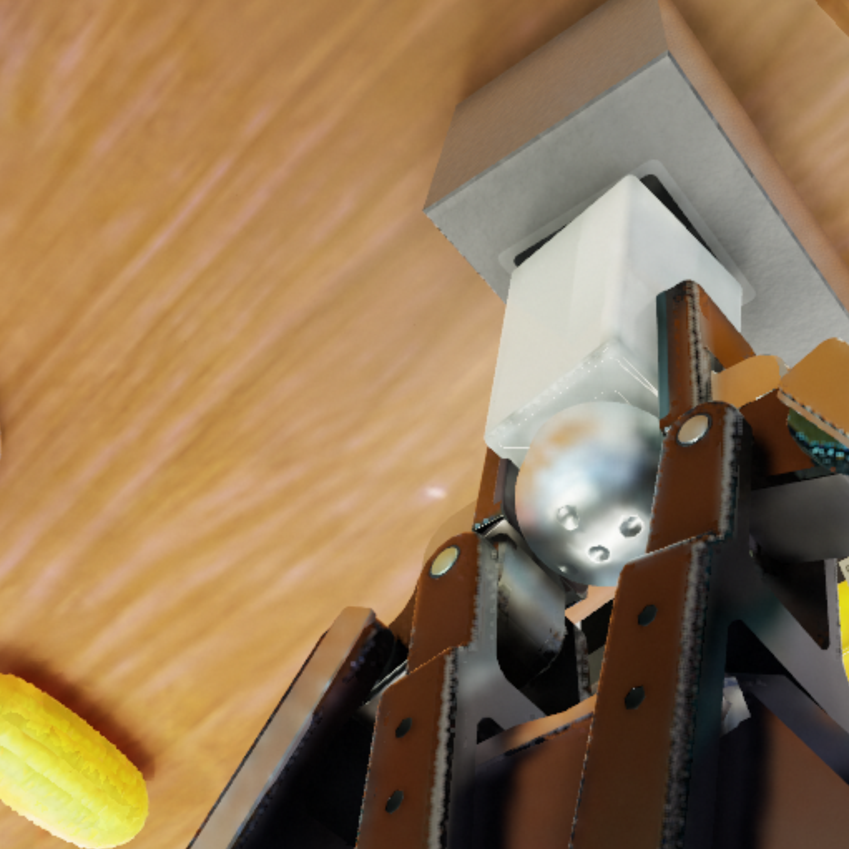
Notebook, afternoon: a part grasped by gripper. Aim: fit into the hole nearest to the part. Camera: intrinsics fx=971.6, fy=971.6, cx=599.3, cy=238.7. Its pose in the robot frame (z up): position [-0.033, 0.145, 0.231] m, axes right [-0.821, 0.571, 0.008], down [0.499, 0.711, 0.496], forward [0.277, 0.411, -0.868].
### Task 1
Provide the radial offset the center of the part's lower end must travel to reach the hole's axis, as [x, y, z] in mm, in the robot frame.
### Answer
[-0.1, 0.8, 0.0]

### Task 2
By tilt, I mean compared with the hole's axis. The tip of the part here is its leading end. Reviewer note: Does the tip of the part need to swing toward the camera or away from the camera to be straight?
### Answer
The tip needs to swing 5° toward the camera.

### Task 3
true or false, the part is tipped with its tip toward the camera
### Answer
false

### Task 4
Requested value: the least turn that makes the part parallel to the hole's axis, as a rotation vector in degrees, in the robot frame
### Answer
[-6, -1, 0]

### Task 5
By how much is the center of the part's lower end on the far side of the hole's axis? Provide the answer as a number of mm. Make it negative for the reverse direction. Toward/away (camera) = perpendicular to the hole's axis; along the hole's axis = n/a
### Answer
-1

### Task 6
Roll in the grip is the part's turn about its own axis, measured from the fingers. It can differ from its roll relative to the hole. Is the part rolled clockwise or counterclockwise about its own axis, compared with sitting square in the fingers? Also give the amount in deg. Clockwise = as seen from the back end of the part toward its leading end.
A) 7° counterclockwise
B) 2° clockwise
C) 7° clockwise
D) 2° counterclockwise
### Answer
A

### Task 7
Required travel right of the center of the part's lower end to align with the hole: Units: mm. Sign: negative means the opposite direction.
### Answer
0

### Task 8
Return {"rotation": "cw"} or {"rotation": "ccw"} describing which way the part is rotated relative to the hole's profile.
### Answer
{"rotation": "ccw"}

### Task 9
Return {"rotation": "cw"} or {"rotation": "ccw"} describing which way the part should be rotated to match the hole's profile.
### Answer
{"rotation": "cw"}

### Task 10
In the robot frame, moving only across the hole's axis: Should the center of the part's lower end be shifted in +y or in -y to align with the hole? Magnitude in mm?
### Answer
+y, 1 mm

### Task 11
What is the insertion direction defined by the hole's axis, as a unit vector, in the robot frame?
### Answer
[0.00, 0.00, -1.00]

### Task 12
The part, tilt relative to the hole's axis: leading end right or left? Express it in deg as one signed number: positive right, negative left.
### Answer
4

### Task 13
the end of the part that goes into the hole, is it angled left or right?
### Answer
right

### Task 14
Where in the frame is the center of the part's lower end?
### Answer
[626, 279]

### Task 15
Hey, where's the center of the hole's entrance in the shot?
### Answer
[628, 276]

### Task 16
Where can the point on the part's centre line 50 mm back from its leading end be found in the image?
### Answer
[611, 423]

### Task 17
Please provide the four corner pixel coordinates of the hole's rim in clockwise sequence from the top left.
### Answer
[510, 259], [652, 171], [743, 294], [606, 370]

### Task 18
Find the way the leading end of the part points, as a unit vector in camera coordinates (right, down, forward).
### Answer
[0.07, -0.43, 0.90]

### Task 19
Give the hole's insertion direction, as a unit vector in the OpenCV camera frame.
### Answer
[-0.01, -0.50, 0.87]

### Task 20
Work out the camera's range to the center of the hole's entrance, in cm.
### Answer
20.5 cm

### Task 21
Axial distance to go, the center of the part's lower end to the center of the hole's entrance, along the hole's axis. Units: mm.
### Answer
2 mm

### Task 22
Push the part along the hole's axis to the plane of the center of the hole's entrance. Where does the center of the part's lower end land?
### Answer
[626, 274]
